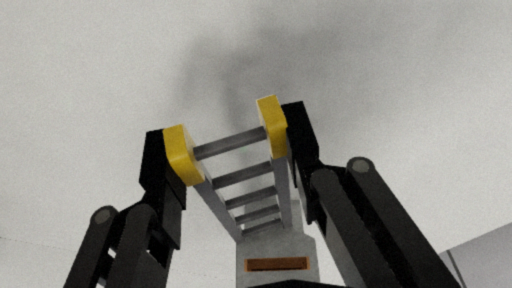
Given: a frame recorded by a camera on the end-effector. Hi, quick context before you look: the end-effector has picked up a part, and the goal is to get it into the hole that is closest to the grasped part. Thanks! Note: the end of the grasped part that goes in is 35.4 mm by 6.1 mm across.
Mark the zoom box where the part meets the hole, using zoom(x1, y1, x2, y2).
zoom(130, 88, 330, 288)
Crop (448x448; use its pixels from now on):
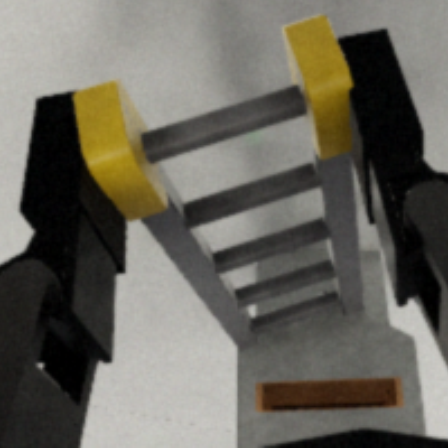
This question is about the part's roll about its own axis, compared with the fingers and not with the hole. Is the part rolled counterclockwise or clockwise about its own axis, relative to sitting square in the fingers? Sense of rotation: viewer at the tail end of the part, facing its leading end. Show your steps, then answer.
Across its leading end, its midline runs from (246, 344) to (357, 308)
Square in the fingers, that would run from (245, 337) to (359, 315)
So it's rolled about 8° counterclockwise
Final answer: counterclockwise
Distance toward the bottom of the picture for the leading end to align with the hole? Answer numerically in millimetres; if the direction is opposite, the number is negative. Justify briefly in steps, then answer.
Leading end at (302, 326), hole at (328, 394)
Gap along the axis ≈ 4.1 mm
Pushed straight in, it lands at (302, 330)
Its miss has a component of 64.7 px toward the top of the picture
Scale that way ≈ 3.74 px/mm
Offset = 64.7 / 3.74 = 17.3 mm
Final answer: 17.3
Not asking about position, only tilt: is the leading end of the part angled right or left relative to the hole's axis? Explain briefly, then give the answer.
Leading end at (302, 326)
50 mm back along its center line: (279, 266)
If it were straight, that would be at (295, 267)
The difference has a component of 16.5 px left
At about 4.61 px/mm, that's 16.5 / 4.61 = 3.6 mm
Its tail end leans asin(3.6 / 50) = 4° that way, so its leading end points right
Final answer: right
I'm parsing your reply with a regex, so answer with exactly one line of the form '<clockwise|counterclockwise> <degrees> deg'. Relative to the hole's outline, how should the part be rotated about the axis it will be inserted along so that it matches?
clockwise 15 deg
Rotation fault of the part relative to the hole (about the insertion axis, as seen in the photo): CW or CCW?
CCW
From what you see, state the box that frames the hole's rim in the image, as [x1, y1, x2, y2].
[262, 378, 397, 410]
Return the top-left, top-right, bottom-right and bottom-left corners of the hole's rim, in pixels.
(262, 383), (394, 378), (397, 405), (262, 410)
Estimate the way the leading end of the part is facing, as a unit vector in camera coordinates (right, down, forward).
[0.12, 0.51, 0.85]
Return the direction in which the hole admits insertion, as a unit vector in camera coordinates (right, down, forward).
[0.05, 0.51, 0.86]
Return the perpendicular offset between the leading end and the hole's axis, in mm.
18.6 mm
